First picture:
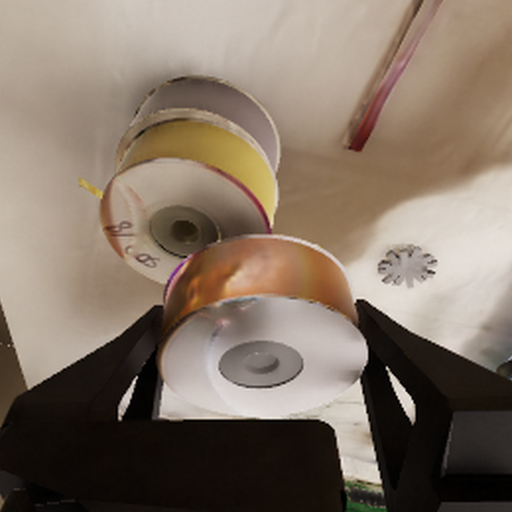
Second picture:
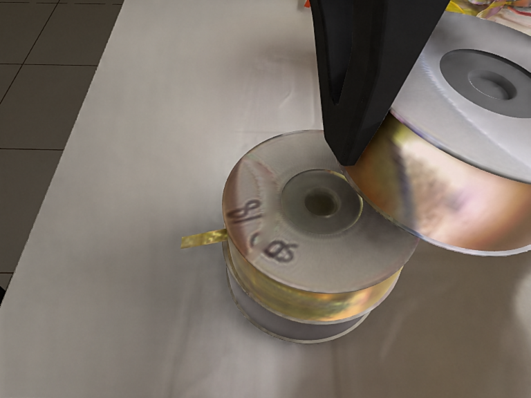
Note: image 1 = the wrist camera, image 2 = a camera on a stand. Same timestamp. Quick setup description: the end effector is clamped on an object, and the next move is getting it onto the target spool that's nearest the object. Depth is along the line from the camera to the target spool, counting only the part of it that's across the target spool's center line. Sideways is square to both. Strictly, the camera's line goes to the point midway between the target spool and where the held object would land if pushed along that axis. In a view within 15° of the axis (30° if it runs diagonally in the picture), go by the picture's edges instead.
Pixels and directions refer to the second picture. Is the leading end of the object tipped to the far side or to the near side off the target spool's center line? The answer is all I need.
near side
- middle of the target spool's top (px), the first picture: (184, 233)
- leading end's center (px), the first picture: (257, 305)
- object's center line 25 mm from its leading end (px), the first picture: (260, 362)
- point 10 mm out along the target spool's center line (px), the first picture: (179, 251)
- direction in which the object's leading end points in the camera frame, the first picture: [0.01, -0.74, 0.67]
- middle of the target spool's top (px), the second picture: (321, 199)
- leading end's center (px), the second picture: (444, 156)
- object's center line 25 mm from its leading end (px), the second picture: (491, 86)
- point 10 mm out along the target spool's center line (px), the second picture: (325, 181)
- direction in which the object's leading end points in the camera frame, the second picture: [-0.16, 0.63, 0.76]
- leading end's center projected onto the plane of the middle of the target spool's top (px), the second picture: (418, 206)
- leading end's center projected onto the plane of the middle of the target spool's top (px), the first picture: (265, 255)
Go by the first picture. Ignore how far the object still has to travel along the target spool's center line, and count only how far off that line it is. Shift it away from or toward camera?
Toward
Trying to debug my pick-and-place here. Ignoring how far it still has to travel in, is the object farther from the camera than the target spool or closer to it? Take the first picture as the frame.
Farther
